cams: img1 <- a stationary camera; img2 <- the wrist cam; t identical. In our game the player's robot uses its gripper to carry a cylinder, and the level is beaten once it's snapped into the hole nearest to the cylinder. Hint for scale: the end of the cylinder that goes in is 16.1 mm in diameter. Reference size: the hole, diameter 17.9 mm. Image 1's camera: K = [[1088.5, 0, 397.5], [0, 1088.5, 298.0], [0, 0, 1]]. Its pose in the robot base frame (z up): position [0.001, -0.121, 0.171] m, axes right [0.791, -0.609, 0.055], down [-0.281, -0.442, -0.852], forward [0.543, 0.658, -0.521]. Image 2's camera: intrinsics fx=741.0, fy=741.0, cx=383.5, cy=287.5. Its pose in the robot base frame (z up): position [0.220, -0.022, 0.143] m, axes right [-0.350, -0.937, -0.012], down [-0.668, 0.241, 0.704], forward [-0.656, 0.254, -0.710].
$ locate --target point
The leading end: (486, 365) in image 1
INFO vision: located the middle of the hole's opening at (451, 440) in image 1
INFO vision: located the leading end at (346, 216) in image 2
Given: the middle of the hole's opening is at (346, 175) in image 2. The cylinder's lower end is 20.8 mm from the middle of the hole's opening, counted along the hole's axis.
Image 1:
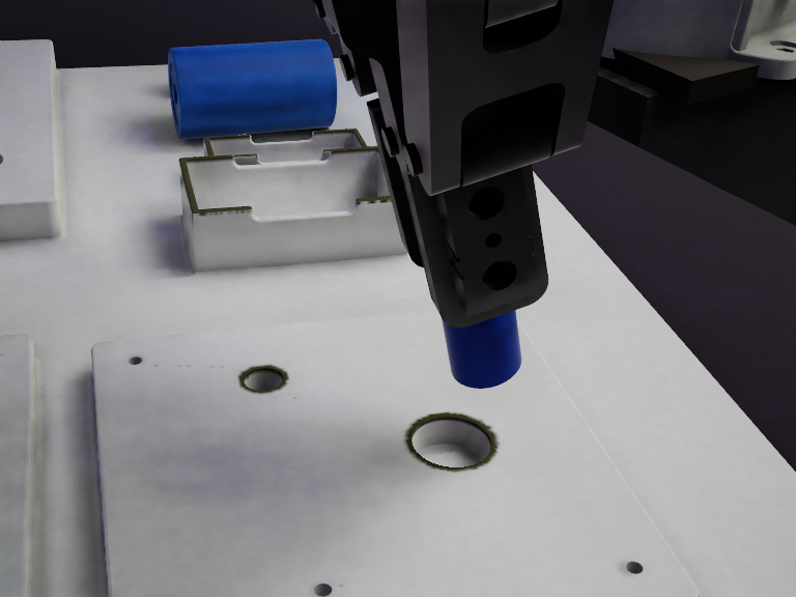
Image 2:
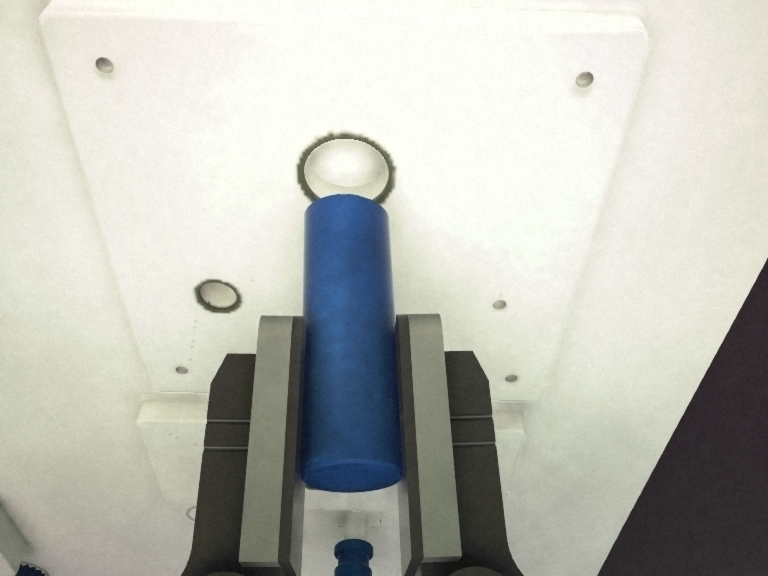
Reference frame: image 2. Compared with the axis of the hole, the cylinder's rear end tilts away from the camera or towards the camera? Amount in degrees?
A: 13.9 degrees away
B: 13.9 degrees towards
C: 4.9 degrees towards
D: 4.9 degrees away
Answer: A
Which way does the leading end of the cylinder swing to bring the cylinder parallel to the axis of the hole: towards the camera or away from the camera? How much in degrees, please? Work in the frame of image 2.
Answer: away, 13.9 degrees
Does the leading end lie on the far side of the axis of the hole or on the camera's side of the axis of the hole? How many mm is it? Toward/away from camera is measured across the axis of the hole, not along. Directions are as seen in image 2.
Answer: camera's side, 6.0 mm
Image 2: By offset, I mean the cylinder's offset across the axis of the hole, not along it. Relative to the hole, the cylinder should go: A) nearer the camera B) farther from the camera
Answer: B
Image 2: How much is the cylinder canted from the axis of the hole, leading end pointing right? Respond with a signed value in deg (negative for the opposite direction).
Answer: -4.3
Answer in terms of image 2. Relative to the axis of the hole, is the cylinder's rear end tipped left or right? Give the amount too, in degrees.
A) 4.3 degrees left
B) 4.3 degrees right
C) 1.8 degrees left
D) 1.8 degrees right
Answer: B
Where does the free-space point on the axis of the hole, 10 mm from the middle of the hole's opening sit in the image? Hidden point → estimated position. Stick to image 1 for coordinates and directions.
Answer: (455, 405)
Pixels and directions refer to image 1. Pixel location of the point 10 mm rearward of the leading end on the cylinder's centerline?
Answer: (481, 331)
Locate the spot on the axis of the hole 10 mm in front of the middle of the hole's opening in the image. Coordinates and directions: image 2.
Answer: (343, 205)
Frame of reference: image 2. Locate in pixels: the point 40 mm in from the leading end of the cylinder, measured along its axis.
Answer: (350, 422)
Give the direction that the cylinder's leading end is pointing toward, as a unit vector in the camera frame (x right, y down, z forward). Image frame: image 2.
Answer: [-0.04, -0.86, 0.52]
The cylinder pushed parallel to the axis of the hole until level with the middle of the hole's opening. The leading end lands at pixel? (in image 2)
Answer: (351, 152)
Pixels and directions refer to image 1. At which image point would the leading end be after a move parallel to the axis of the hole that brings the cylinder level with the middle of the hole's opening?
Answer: (477, 440)
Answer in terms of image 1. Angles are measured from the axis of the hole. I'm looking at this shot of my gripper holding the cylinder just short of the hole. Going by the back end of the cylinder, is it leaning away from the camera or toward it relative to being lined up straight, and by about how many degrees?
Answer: Toward the camera, 8.7°
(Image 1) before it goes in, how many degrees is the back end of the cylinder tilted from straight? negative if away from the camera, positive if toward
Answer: +8.7°
